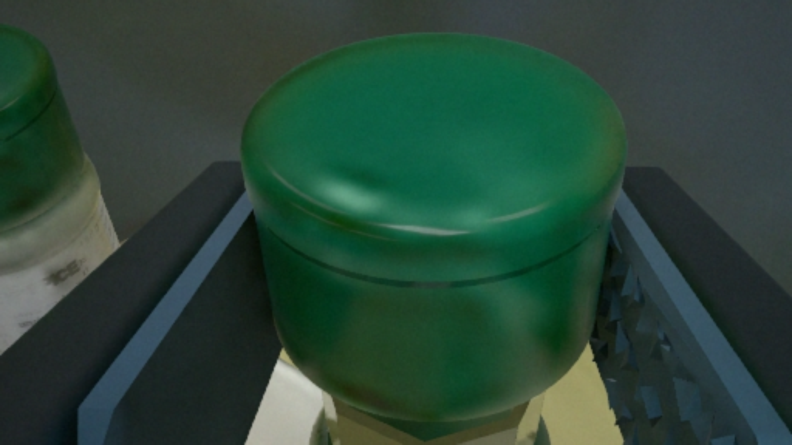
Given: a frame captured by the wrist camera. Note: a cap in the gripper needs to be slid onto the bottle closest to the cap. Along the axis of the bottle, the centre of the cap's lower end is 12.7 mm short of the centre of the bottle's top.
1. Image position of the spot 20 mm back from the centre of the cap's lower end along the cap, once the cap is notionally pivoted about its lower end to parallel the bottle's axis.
[435, 154]
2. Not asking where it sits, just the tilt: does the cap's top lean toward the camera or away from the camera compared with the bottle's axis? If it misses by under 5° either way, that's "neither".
away
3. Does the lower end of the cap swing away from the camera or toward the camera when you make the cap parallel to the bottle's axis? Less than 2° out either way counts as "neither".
away
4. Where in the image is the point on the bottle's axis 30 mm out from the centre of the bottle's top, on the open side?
[435, 158]
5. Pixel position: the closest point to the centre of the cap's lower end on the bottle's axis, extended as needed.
[433, 277]
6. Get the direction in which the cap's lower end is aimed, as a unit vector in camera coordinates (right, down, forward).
[0.03, 0.78, 0.63]
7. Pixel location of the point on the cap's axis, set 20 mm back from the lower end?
[431, 140]
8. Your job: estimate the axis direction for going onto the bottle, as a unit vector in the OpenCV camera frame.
[0.02, 0.71, 0.71]
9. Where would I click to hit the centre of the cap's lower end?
[432, 295]
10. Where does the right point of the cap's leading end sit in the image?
[593, 296]
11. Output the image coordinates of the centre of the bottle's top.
[431, 346]
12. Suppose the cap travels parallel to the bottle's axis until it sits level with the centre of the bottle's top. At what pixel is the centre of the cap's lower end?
[431, 363]
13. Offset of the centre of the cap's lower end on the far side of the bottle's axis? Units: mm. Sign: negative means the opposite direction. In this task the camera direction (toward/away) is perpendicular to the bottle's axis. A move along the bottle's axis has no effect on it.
-3
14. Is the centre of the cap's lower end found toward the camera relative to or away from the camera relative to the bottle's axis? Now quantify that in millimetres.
toward, 3 mm
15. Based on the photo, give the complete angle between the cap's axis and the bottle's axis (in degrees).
6°
